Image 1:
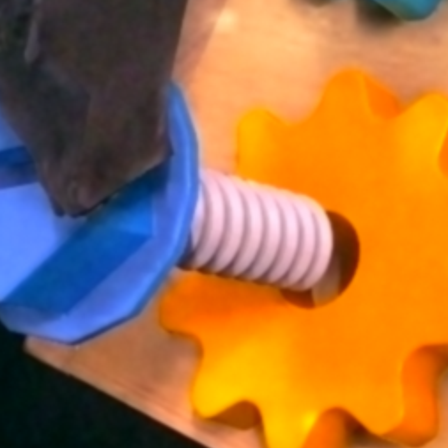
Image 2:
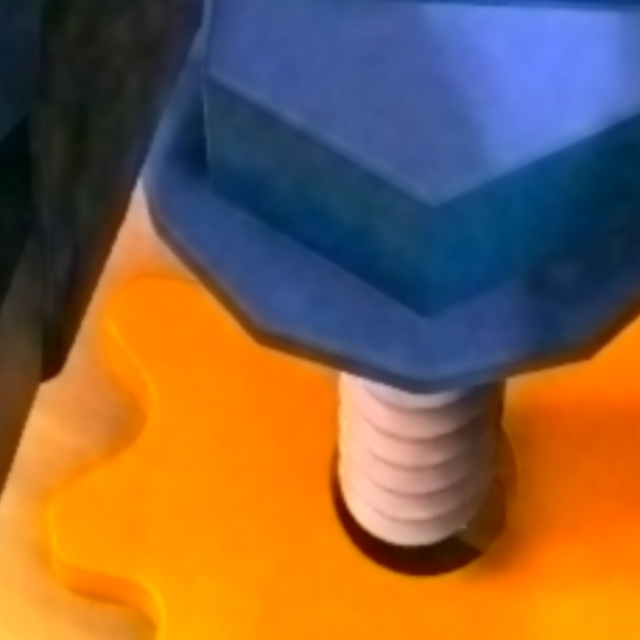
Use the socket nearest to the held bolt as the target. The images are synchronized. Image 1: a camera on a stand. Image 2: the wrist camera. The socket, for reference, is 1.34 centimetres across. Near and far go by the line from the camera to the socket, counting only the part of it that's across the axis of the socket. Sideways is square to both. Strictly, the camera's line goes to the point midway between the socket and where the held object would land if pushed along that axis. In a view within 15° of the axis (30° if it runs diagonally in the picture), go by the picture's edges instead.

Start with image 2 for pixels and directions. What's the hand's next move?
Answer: Swing the held bolt's tail end 3 deg right and 9 deg closer to the camera, pivoting on its leading end. Then push it straight in.

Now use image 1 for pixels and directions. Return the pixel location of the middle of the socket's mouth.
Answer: (315, 259)

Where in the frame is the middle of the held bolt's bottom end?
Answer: (303, 249)

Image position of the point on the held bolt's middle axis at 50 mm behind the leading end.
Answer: (55, 191)

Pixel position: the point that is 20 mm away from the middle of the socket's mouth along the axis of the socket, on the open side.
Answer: (226, 216)

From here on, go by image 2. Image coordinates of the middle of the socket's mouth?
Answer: (424, 476)

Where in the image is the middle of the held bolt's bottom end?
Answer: (419, 466)

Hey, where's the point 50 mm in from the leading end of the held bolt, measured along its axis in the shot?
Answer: (442, 65)

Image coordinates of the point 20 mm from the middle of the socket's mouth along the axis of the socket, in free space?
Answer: (439, 390)

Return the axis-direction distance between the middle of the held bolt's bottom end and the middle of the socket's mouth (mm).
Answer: 3.7 mm

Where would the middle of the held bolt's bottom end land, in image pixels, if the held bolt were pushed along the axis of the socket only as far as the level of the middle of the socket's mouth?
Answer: (416, 480)

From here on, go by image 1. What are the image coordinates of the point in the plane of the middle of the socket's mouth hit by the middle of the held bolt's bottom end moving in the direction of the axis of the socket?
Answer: (319, 256)

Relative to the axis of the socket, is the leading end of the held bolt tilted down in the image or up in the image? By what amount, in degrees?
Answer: Up, 7 deg

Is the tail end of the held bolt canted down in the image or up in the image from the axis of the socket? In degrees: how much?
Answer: Down, 7 deg
